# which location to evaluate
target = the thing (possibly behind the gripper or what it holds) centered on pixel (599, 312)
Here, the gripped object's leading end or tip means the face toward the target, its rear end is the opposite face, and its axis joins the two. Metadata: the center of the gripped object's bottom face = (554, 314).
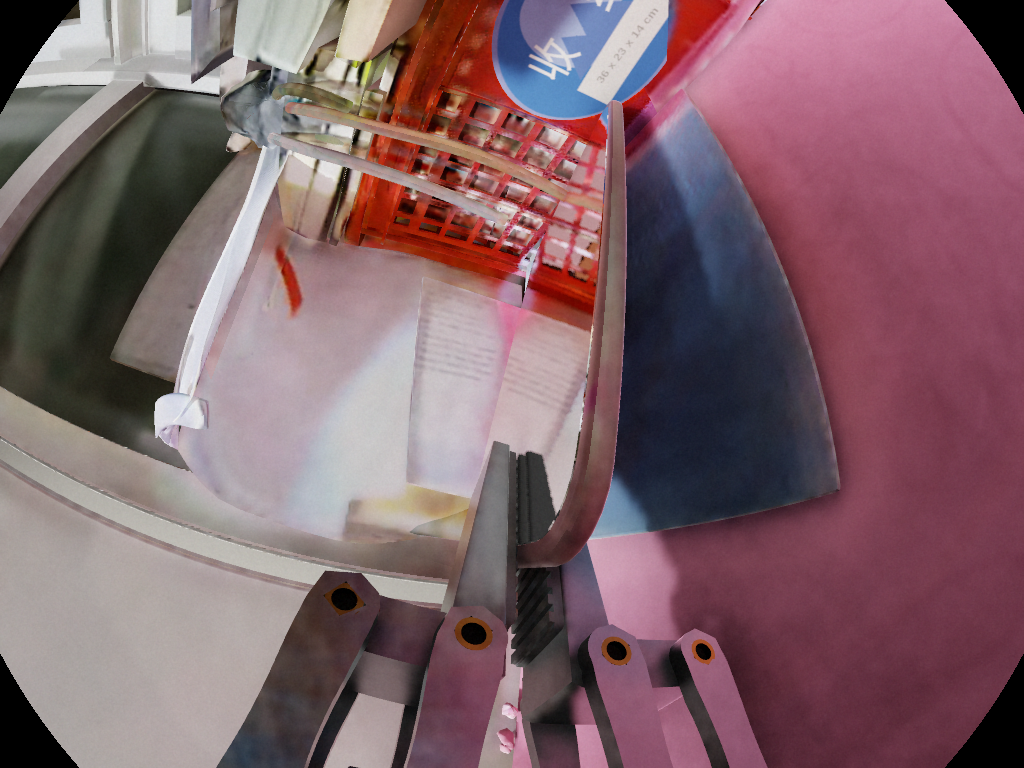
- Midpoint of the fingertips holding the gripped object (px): (515, 487)
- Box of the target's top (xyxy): [502, 84, 839, 544]
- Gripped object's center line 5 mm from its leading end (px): (542, 310)
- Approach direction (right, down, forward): [0.90, 0.26, 0.36]
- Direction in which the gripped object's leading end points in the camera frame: [0.94, 0.30, 0.14]
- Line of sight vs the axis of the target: 60°
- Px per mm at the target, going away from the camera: 1.1
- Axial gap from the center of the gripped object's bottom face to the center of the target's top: 23.4 mm
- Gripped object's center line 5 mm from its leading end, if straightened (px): (543, 310)
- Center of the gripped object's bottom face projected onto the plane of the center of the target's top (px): (602, 333)
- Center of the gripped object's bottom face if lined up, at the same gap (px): (553, 294)
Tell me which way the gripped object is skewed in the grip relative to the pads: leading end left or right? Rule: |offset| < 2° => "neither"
Right
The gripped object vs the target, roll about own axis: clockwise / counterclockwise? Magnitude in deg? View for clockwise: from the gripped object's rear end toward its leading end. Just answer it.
1° counterclockwise
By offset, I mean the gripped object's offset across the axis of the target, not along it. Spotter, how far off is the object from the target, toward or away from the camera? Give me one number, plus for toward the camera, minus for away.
+8.1 mm
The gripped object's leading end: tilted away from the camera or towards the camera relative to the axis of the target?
Towards
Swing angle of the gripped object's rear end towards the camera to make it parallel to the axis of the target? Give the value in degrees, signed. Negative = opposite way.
13
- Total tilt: 13°
